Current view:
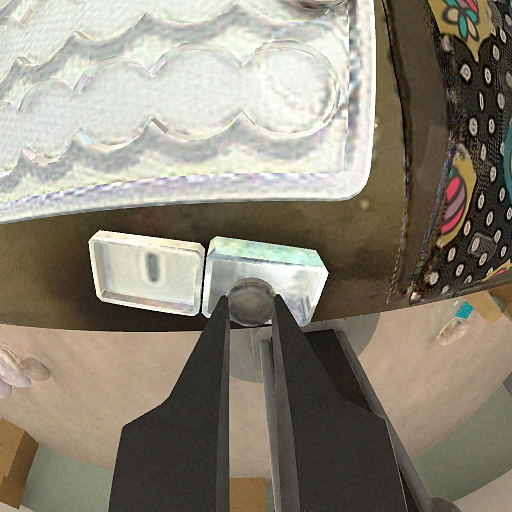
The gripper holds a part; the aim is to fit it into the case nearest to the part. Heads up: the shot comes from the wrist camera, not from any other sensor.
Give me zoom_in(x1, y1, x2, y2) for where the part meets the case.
zoom_in(110, 130, 390, 410)
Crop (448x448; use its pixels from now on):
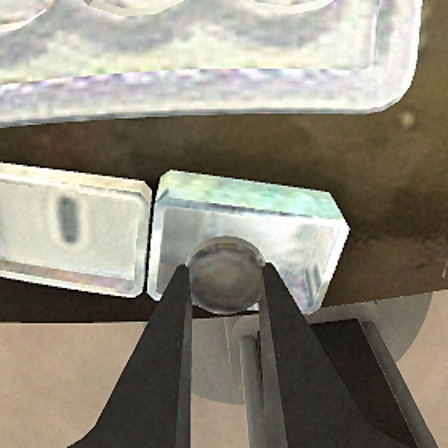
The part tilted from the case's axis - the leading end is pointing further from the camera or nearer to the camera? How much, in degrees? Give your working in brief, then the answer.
If it were straight, the part would be seen about 38° from end-on
It's seen about 31° from end-on
Its tail end leans 38 - 31 = 7° nearer to the camera, so its leading end points further from the camera
So: 7° further
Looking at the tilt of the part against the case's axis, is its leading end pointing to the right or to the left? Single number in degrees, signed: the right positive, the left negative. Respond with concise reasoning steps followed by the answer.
Leading end at (225, 269)
10 mm back along its center line: (226, 311)
If it were straight, that would be at (228, 319)
The difference has a component of 1.2 px to the left
At about 8.27 px/mm, that's 1.2 / 8.27 = 0.1 mm
Its tail end leans asin(0.1 / 10) = 1° that way, so its leading end points to the right
So: 1
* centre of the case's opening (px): (245, 262)
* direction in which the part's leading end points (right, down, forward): [-0.03, -0.37, 0.93]
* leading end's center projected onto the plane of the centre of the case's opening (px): (225, 264)
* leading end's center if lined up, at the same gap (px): (246, 267)
